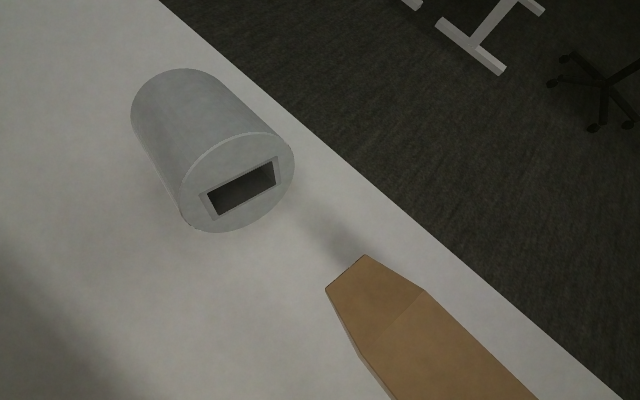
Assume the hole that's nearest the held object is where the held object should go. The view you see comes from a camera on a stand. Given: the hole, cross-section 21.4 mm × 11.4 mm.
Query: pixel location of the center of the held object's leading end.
[345, 271]
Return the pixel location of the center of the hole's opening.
[245, 188]
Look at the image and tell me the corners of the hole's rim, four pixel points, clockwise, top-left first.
[206, 193], [272, 160], [276, 184], [218, 216]
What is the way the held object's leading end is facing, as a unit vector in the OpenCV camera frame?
[-0.63, -0.63, 0.45]
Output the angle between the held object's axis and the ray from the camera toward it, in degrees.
78
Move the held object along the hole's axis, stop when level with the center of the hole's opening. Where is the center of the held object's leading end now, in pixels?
[255, 170]
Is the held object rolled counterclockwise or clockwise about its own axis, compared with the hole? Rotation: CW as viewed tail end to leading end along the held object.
counterclockwise
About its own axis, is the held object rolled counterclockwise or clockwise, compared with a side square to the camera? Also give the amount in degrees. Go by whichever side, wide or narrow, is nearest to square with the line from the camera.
14 deg clockwise
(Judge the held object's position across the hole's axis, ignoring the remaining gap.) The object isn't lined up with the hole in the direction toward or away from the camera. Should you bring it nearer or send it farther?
Farther
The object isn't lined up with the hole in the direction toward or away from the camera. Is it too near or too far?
Too near
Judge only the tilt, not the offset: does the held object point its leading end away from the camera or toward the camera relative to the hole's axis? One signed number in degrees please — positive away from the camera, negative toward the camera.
-1
